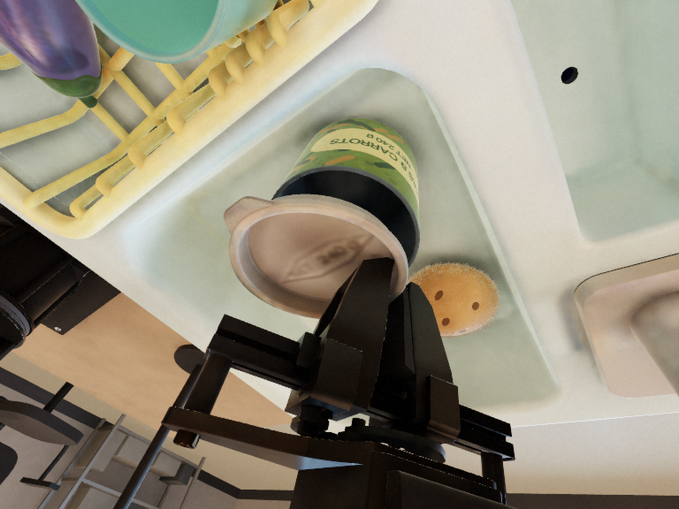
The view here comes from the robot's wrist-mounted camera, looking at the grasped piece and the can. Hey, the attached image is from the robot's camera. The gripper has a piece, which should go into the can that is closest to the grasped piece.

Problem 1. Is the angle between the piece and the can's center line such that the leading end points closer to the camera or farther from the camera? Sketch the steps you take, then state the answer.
If it were straight, the piece would be seen about 42° from end-on
It's seen about 50° from end-on
Its back end leans 50 - 42 = 8° farther from the camera, so its leading end points closer to the camera
=> closer
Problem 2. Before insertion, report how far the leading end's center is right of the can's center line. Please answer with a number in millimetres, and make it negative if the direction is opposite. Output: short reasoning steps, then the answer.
Leading end at (321, 255), can at (340, 239)
Gap along the axis ≈ 12.4 mm
Pushed straight in, it lands at (327, 235)
Its miss has a component of 13.3 px left
Scale that way ≈ 2.44 px/mm
Offset = 13.3 / 2.44 = 5.5 mm
=> -5.5
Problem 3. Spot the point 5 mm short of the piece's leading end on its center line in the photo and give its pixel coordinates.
(319, 265)
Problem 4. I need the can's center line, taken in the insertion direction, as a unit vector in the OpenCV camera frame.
[0.17, -0.63, 0.76]
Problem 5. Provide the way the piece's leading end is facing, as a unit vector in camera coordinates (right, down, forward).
[0.10, -0.75, 0.66]
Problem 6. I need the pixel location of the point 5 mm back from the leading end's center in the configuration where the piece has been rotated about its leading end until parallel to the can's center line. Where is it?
(318, 263)
